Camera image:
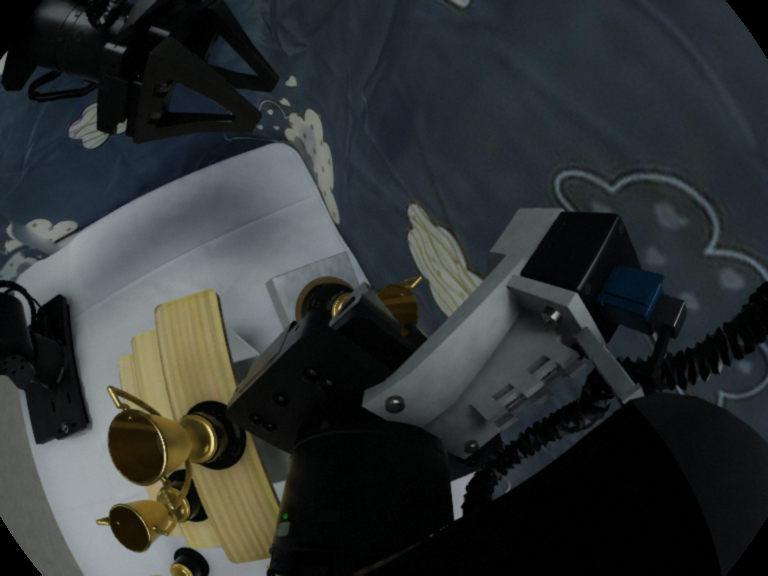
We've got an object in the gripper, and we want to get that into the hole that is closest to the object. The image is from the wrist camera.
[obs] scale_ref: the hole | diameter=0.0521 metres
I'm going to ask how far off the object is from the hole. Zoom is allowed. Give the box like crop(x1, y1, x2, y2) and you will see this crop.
crop(250, 210, 440, 400)
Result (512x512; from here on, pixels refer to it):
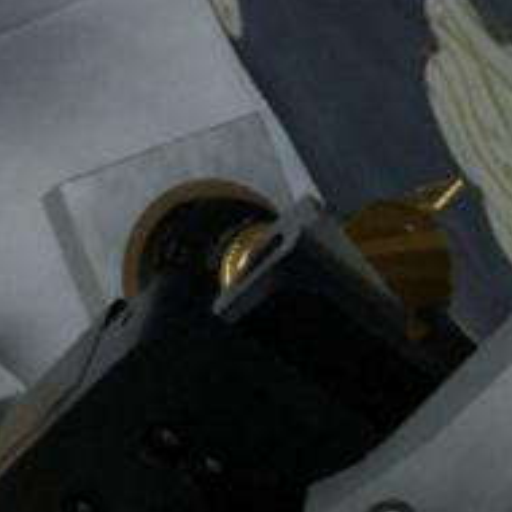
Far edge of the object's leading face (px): (300, 265)
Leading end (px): (230, 275)
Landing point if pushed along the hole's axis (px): (216, 277)
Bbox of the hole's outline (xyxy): [138, 196, 289, 358]
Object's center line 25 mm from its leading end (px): (261, 275)
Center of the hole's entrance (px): (216, 276)
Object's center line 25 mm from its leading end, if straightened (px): (264, 270)
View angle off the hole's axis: 22 degrees

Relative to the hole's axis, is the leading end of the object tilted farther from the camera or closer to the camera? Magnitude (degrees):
3 degrees farther

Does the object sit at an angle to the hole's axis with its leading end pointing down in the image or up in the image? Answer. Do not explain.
Up
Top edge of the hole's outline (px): (205, 195)
